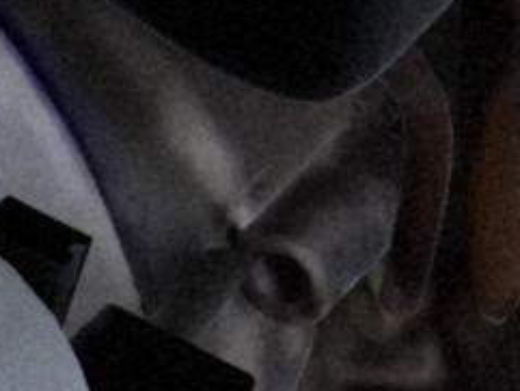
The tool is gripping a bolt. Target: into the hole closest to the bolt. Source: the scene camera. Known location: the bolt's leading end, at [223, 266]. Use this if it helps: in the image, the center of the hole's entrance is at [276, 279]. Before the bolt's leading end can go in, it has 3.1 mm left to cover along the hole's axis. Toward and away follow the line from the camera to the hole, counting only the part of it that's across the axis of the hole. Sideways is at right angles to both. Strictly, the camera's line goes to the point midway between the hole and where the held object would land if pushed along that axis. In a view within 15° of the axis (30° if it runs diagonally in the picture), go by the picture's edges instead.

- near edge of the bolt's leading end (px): [237, 251]
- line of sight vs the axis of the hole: 50°
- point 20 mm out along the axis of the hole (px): [188, 369]
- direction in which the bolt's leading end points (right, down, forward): [0.34, -0.50, 0.80]
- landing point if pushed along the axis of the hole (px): [237, 252]
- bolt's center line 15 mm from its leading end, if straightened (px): [156, 332]

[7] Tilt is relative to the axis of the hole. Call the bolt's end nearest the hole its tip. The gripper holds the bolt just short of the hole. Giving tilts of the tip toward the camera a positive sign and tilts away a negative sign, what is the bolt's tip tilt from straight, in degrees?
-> -16°

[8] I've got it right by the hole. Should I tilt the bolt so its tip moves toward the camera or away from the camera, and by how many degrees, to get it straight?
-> Tip toward the camera, 16°

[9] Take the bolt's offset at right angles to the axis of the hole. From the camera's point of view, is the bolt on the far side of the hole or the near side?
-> The far side

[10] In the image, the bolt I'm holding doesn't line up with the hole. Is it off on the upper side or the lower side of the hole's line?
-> upper

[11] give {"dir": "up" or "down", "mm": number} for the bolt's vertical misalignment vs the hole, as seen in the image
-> {"dir": "up", "mm": 6}
